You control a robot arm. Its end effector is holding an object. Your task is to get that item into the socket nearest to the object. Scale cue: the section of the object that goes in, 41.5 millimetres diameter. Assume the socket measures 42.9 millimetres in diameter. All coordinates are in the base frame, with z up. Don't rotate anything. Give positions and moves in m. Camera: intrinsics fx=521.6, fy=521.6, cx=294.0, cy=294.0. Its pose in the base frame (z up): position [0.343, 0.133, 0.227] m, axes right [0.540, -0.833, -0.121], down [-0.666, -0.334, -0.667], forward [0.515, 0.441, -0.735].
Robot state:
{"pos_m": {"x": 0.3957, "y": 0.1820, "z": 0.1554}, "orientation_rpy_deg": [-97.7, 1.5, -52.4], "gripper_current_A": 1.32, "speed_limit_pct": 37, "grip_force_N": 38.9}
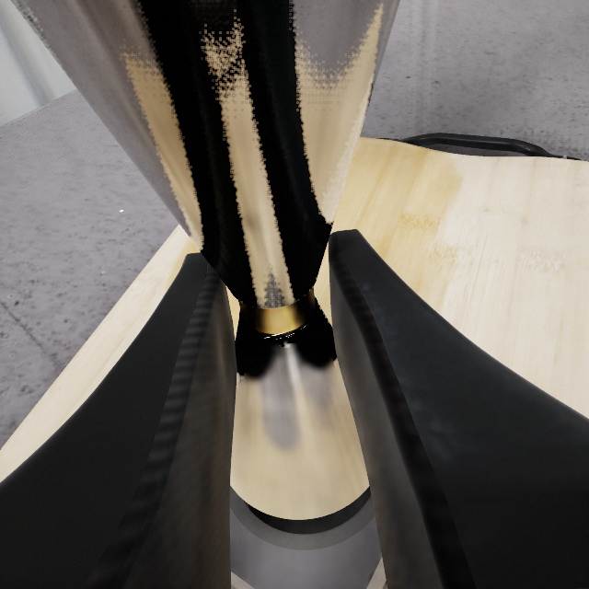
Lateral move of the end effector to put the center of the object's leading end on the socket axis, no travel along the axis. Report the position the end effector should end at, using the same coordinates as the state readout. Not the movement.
{"x": 0.3999, "y": 0.1865, "z": 0.1554}
